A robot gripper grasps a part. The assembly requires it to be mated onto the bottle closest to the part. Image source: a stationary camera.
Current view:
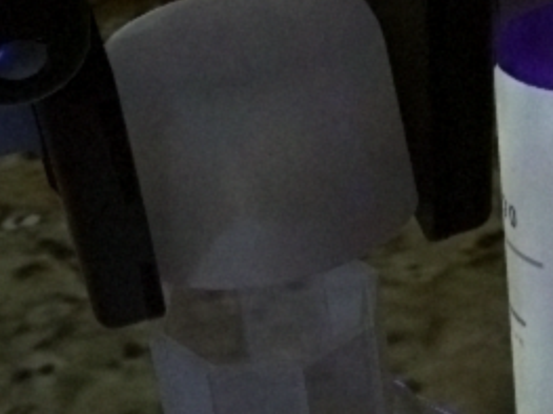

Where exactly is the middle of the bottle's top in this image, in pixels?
[263, 302]
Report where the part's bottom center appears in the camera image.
[274, 219]
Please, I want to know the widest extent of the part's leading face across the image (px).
296 px
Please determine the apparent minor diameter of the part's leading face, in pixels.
123 px
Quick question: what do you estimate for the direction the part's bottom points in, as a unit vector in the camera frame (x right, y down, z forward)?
[0.17, 0.86, 0.49]
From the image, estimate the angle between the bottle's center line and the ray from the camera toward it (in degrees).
55°
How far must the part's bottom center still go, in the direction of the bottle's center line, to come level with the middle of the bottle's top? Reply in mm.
5.6 mm
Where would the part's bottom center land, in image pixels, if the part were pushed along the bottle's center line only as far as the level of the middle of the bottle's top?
[282, 267]
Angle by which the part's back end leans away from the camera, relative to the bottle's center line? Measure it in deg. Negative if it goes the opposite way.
8
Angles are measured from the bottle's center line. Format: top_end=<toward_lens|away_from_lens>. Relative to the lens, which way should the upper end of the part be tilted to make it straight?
top_end=toward_lens
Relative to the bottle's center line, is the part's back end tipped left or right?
Left
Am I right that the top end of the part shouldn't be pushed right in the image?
No
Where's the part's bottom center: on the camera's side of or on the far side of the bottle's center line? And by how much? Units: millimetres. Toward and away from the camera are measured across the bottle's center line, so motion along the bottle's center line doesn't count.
Far side, 5.2 mm
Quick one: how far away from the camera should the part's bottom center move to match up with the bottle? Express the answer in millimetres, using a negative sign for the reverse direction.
-5.2
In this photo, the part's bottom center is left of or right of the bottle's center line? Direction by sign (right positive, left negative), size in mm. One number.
2.3
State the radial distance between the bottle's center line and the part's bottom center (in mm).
5.7 mm
